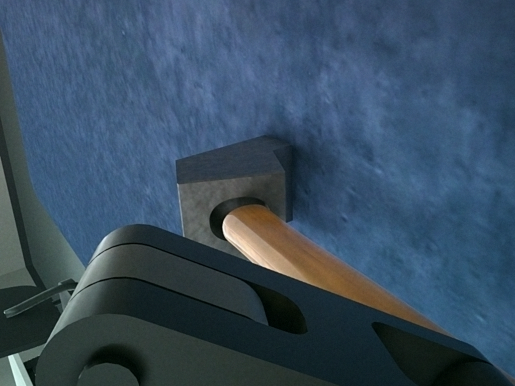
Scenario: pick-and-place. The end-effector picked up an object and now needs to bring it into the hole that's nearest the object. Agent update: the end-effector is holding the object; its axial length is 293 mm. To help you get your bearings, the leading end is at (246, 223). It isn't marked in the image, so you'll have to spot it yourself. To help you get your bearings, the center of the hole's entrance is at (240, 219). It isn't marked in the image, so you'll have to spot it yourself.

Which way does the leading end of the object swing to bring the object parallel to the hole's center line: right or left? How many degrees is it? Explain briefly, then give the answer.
Leading end at (246, 223)
50 mm back along its center line: (285, 255)
If it were straight, that would be at (264, 277)
The difference has a component of 26.1 px right
At about 2.36 px/mm, that's 26.1 / 2.36 = 11.1 mm
Its rear end leans asin(11.1 / 50) = 13° that way, so its leading end points left
Final answer: 13 deg right

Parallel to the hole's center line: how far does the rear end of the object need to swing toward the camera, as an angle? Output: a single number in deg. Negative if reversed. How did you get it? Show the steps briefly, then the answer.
Leading end at (246, 223)
50 mm back along its center line: (285, 255)
If it were straight, that would be at (264, 277)
The difference has a component of 12.1 px toward the camera
At about 1.97 px/mm, that's 12.1 / 1.97 = 6.1 mm
Its rear end leans asin(6.1 / 50) = 7° that way, so its leading end points away from the camera
Final answer: -7

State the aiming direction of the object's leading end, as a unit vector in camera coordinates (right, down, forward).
[-0.34, -0.22, 0.91]

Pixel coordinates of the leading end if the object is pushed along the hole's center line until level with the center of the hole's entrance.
(245, 218)
